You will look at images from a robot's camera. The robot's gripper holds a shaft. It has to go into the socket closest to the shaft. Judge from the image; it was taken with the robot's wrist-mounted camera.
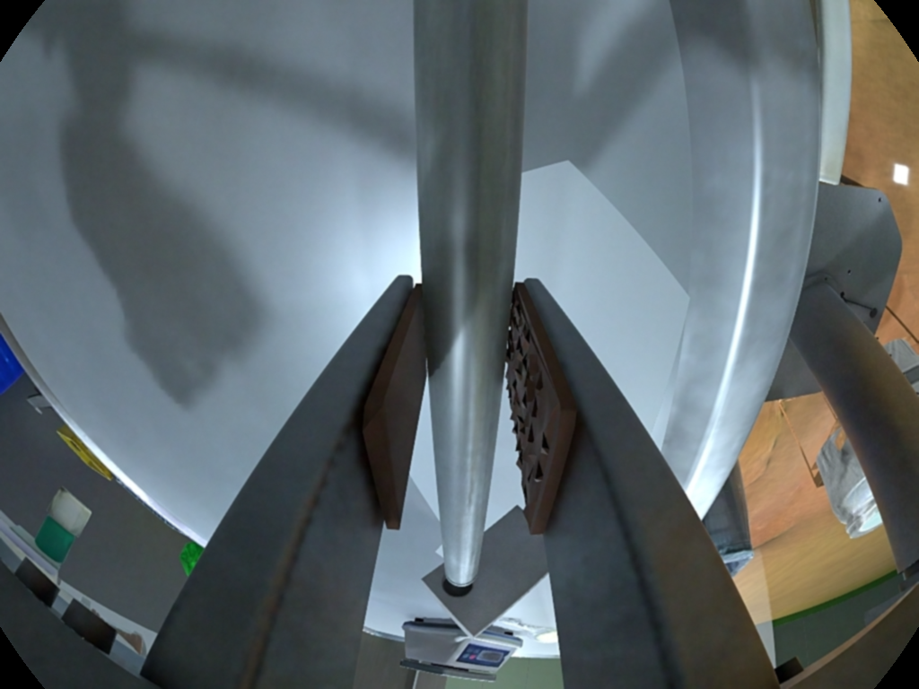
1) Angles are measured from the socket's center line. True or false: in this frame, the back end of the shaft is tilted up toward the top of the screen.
True
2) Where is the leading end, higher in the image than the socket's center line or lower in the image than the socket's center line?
lower
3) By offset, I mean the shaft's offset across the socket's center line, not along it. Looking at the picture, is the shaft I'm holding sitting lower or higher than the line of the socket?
lower
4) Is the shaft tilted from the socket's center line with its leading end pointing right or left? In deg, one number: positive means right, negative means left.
0
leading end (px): (461, 572)
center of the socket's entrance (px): (457, 582)
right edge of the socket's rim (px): (473, 582)
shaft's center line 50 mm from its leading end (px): (461, 543)
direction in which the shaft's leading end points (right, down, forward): [0.00, 0.79, 0.61]
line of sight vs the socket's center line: 14°
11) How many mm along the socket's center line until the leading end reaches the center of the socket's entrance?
Unclear from nearly end-on: roughly 19 to 47 mm. A side view would settle it.
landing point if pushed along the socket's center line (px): (460, 585)
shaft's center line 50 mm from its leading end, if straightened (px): (462, 546)
